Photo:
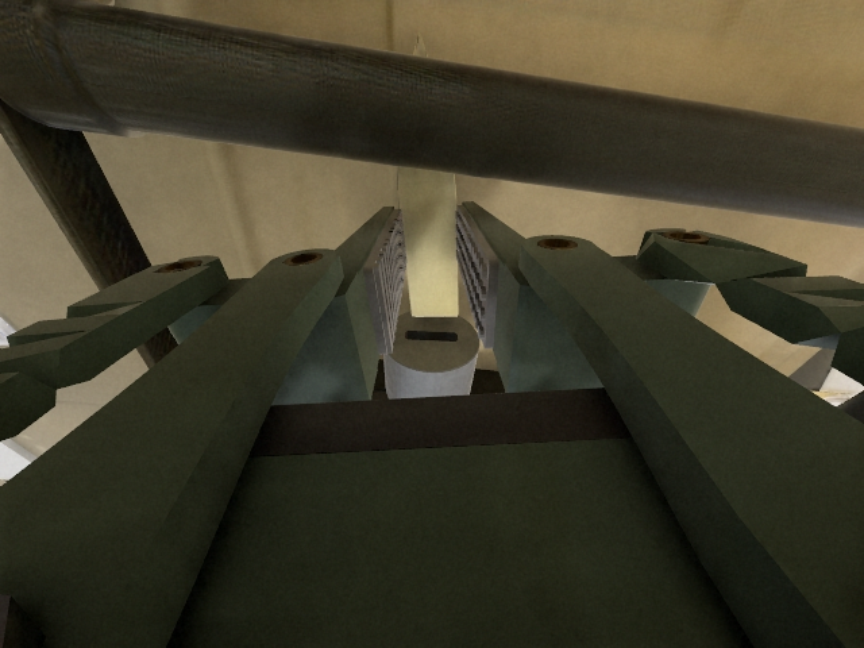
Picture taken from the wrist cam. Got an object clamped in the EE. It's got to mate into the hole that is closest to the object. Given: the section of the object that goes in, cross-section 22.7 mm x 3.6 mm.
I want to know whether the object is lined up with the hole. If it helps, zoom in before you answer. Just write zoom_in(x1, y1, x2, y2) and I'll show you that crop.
zoom_in(310, 170, 550, 410)
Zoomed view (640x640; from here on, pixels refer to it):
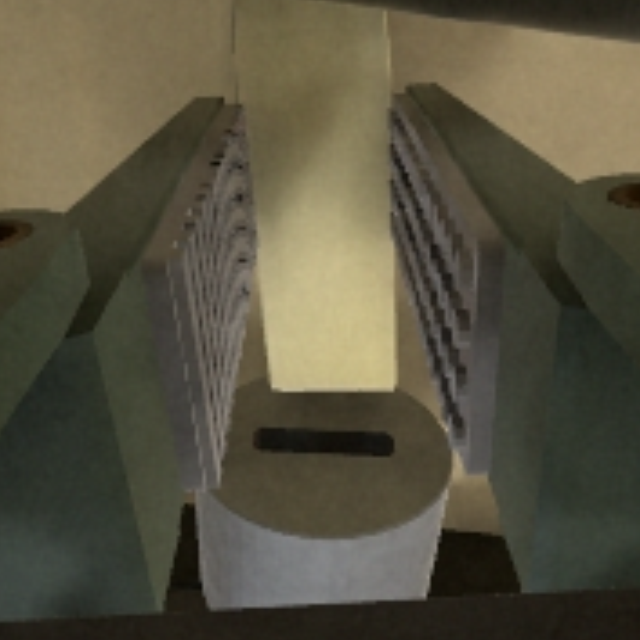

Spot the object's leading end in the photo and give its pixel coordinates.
(333, 388)

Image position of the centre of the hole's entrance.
(324, 441)

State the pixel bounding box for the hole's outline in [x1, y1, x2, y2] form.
[252, 426, 395, 457]

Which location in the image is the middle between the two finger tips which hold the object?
(319, 175)

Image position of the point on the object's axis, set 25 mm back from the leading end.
(325, 256)

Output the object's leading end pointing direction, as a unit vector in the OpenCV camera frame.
[0.06, 0.85, 0.52]

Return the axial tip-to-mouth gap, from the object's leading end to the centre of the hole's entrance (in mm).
10.5 mm

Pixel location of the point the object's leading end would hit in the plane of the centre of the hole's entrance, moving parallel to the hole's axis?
(330, 432)

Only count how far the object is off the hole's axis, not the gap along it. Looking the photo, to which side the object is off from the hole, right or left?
Right

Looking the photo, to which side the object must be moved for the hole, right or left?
Left

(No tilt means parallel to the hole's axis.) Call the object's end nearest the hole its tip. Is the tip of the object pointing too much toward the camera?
Yes

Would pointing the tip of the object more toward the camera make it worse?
Yes

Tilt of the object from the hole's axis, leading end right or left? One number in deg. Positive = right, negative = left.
7

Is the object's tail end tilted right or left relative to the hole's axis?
left

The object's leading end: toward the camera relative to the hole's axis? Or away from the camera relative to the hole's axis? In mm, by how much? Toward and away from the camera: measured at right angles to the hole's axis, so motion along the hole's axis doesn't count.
away, 2.8 mm

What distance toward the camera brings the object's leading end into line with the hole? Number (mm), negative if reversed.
2.8

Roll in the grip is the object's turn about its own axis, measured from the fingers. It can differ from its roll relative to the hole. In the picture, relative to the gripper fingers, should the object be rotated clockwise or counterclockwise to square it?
It should be rotated counterclockwise.

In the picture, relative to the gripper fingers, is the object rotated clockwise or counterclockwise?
It's rotated clockwise.
